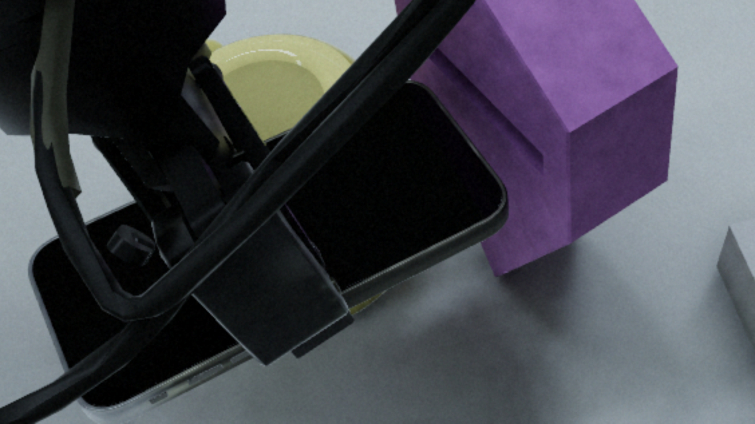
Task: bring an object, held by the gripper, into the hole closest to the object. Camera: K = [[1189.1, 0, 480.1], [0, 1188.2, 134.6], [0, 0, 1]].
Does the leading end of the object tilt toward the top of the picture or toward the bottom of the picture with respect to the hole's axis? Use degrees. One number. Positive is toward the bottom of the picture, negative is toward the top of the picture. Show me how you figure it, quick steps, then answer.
Leading end at [467, 142]
50 mm back along its center line: [337, 205]
If it were straight, that would be at [344, 215]
The difference has a component of 12.2 px toward the top of the picture
At about 3.01 px/mm, that's 12.2 / 3.01 = 4.1 mm
Its back end leans asin(4.1 / 50) = 5° that way, so its leading end points toward the bottom of the picture
Final answer: 5
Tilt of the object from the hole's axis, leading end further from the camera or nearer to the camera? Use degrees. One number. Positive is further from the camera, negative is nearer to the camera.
-3
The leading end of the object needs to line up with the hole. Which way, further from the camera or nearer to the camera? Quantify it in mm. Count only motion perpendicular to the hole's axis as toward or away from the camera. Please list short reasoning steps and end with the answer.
Leading end at [467, 142], hole at [476, 97]
Gap along the axis ≈ 8.4 mm
Pushed straight in, it lands at [487, 130]
Its miss has a component of 7.2 px further from the camera
Scale that way ≈ 0.97 px/mm
Offset = 7.2 / 0.97 = 7.4 mm
Final answer: 7.4 mm nearer
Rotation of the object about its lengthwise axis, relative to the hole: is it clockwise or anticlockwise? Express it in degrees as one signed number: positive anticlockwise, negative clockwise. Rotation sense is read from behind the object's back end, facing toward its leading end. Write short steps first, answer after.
Across its leading end, its midline runs from [426, 89] to [512, 200]
Matched to the hole, that would run from [426, 87] to [512, 201]
So it's rolled about 2° anticlockwise
Final answer: 2
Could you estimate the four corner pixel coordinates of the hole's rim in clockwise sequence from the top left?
[414, 23], [543, 154], [543, 176], [417, 46]
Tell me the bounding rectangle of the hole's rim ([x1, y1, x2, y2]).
[414, 23, 543, 176]
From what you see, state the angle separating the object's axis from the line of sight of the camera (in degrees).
75
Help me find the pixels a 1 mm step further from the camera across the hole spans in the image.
1.0
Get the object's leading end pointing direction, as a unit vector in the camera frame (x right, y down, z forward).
[0.87, -0.42, 0.28]
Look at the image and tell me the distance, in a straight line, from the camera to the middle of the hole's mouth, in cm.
40.6 cm
